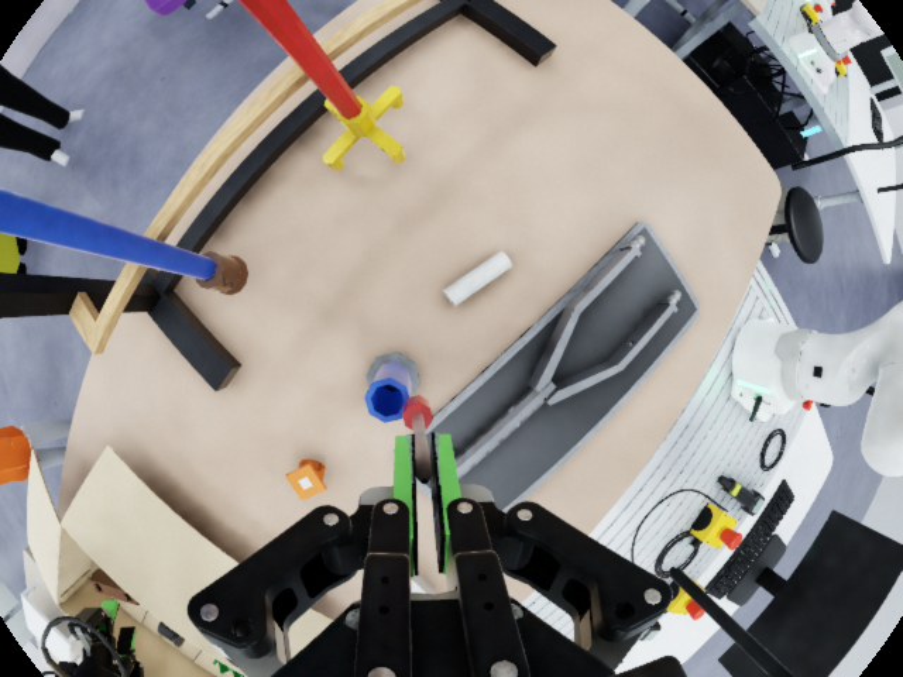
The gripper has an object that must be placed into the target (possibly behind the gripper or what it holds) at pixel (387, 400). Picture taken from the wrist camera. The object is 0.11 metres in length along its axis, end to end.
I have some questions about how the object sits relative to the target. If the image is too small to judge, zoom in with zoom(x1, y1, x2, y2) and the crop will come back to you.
zoom(360, 350, 520, 510)
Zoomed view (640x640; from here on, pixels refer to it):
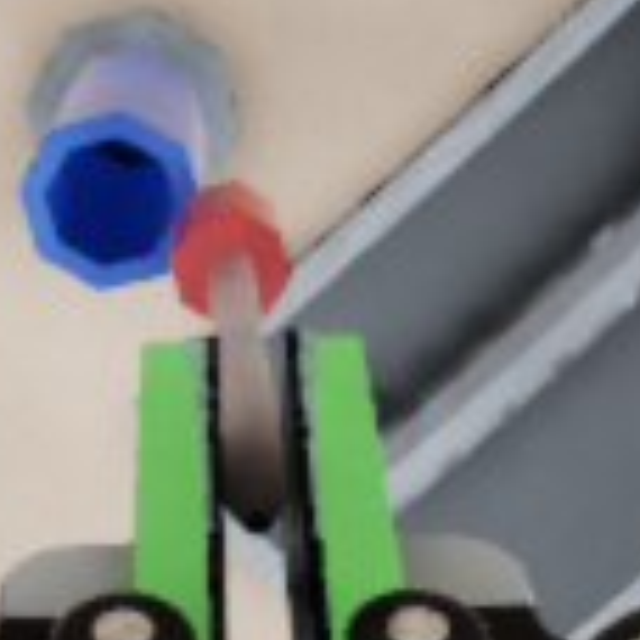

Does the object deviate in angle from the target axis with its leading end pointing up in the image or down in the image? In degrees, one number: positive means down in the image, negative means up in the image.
0

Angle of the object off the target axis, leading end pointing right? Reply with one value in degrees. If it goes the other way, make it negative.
0

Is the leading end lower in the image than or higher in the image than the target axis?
lower
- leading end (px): (227, 234)
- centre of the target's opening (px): (110, 202)
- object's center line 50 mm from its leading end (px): (237, 329)
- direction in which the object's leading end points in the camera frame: [-0.12, -0.07, 0.99]
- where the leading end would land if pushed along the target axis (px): (227, 229)
